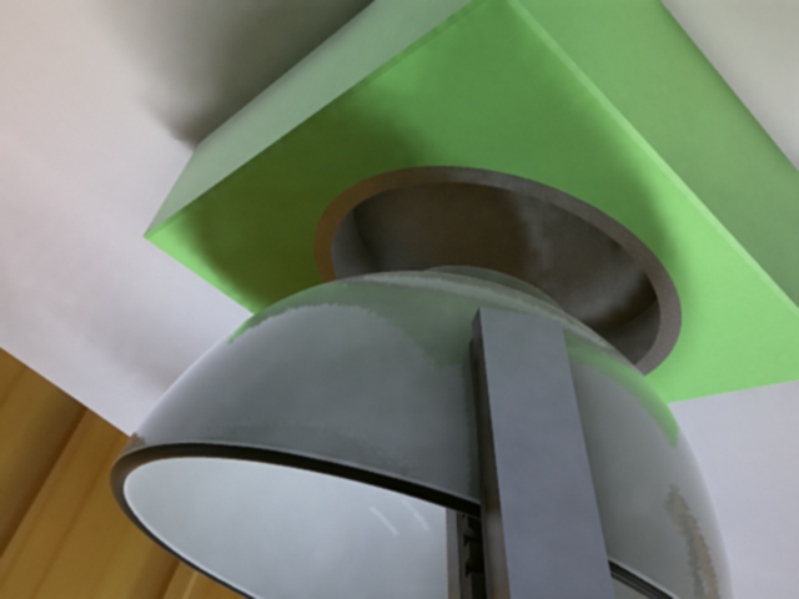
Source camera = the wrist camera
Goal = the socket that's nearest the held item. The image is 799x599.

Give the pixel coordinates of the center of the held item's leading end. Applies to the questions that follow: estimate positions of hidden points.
[483, 321]

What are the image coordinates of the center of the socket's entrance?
[488, 299]

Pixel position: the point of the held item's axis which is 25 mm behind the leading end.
[454, 419]

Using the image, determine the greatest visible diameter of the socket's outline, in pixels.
338

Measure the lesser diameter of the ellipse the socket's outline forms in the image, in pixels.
189

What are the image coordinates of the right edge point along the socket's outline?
[651, 347]

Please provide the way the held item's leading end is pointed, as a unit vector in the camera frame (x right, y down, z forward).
[0.29, -0.80, 0.53]

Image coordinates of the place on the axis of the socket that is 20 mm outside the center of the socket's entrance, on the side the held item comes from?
[465, 373]

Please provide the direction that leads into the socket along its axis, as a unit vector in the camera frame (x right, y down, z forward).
[0.30, -0.79, 0.53]

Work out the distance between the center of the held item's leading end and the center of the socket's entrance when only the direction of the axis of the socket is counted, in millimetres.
6.0

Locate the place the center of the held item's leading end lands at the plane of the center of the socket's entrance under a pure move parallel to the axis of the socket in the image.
[490, 300]

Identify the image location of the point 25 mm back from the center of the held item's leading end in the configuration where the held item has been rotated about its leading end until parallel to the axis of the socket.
[454, 419]
